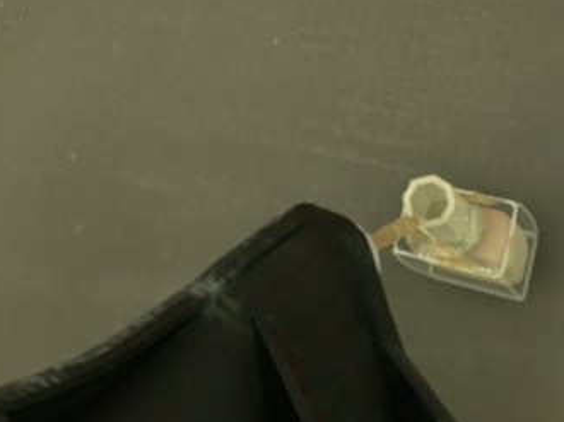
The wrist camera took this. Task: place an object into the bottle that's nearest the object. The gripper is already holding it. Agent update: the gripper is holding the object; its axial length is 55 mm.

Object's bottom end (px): [415, 220]
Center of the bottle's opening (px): [429, 201]
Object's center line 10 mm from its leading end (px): [390, 233]
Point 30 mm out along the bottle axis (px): [391, 163]
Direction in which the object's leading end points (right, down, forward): [0.58, -0.09, 0.81]
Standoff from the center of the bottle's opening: 2.5 mm
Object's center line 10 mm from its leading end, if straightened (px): [403, 209]
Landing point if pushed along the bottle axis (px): [418, 222]

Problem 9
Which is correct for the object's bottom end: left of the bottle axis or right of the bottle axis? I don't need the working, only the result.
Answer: Left

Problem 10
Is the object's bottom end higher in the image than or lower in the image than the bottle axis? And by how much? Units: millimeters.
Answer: 4.3 mm lower

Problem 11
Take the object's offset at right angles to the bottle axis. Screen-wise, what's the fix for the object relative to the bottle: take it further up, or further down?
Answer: Take it further up on the screen.

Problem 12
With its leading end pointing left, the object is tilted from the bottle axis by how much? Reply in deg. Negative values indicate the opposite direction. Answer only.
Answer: -17

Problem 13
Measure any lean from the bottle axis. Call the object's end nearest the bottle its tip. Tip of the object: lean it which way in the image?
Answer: Left

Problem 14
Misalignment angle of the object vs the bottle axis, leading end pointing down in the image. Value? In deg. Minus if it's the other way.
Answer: -24
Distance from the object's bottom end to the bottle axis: 5.0 mm
